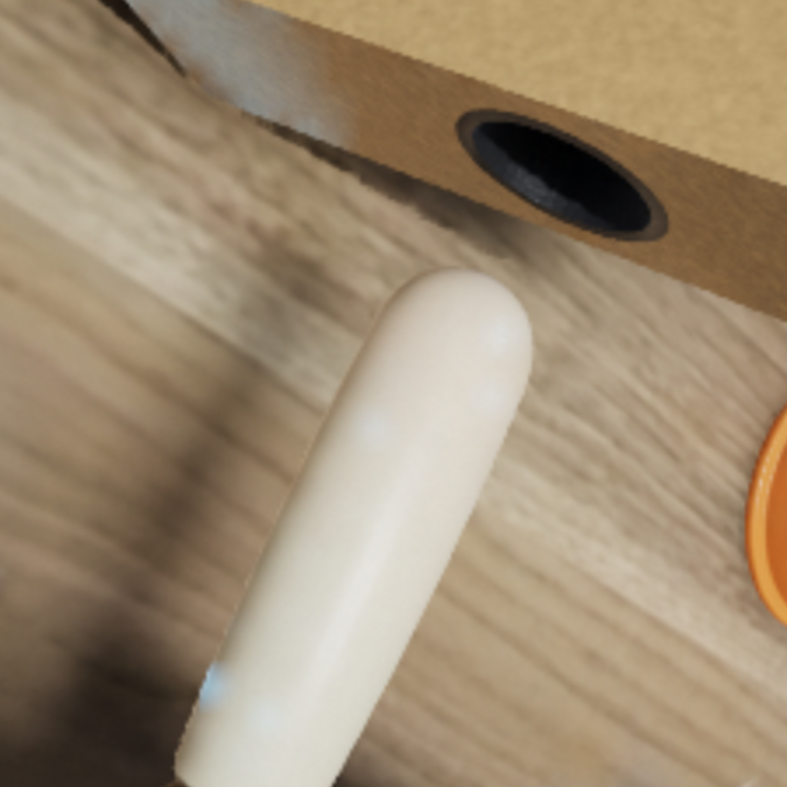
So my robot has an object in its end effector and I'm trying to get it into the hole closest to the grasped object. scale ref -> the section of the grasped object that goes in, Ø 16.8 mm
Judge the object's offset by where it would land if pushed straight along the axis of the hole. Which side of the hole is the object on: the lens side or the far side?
the lens side
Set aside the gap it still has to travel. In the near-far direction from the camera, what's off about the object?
It's too near the camera.
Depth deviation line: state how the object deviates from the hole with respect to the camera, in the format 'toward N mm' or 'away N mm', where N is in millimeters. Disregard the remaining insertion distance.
toward 5.5 mm
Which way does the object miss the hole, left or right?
left
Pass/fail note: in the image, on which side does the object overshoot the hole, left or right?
Left
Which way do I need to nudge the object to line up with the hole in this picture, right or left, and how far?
Right, 1.9 mm
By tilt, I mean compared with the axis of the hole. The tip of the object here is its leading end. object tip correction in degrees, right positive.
3
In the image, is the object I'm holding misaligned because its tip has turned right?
No
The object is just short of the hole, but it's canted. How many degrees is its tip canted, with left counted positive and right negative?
+3°
